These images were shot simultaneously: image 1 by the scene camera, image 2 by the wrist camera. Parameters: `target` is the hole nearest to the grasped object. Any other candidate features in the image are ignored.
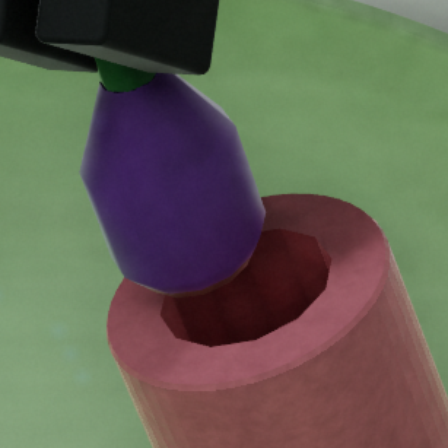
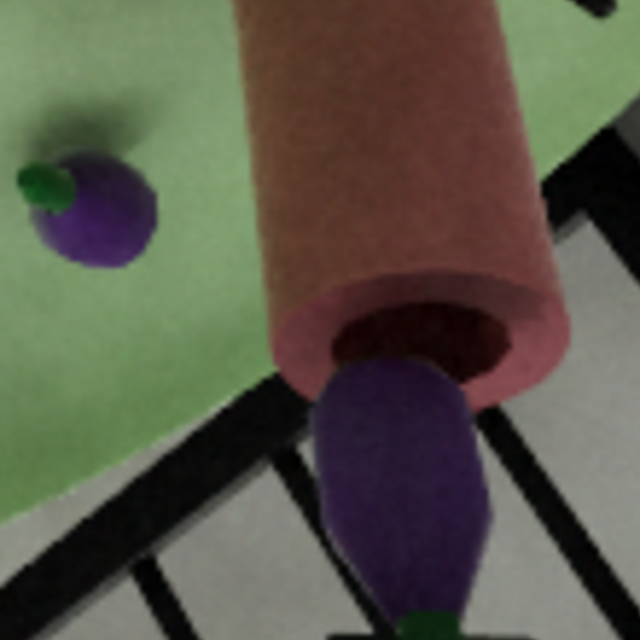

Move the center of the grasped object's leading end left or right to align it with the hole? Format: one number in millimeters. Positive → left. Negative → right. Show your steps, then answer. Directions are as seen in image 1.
Leading end at [198, 263], hole at [245, 287]
Gap along the axis ≈ 3.1 mm
Pushed straight in, it lands at [209, 287]
Its miss has a component of 34.4 px left
Scale that way ≈ 10.34 px/mm
Offset = 34.4 / 10.34 = 3.3 mm
=> -3.3
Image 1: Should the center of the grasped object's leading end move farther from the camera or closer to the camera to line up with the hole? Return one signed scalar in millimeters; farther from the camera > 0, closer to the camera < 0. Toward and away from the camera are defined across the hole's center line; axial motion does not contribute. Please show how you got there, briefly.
Image 1: leading end at [198, 263], hole at [245, 287]
Image 2: leading end at [382, 379], hole at [419, 348]
Let g be the gap along the axis, d the offset away from image 1's camera, and s the offset to the right in image 1
s ≈ -3.3 mm
In image 1 it looks 3.8 mm out along the axis: 0.82 g + 0.58 d = 3.8
In image 2 it looks 2.5 mm out along the axis: 0.88 g - 0.43 d - 0.2 s = 2.5
Solving: g = 3.1 mm, d = 2.1 mm
=> -2.1
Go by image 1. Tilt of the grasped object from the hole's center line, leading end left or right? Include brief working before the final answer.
Leading end at [198, 263]
20 mm back along its center line: [139, 99]
If it were straight, that would be at [132, 102]
The difference has a component of 7.7 px right
At about 10.63 px/mm, that's 7.7 / 10.63 = 0.7 mm
Its tail end leans asin(0.7 / 20) = 2° that way, so its leading end points left
=> Left
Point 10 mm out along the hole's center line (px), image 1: [213, 207]
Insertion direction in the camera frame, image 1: [0.27, 0.76, 0.60]
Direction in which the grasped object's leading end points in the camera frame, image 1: [0.24, 0.77, 0.59]
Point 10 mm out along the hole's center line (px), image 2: [436, 447]
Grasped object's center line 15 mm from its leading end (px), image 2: [411, 533]
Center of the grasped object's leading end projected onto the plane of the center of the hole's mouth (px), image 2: [378, 348]
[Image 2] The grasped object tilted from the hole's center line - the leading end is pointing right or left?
Left
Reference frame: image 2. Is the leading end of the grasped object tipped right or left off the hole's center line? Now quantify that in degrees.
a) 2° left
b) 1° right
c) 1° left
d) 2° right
a
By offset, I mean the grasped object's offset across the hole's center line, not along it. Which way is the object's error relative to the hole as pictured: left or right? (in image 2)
Left
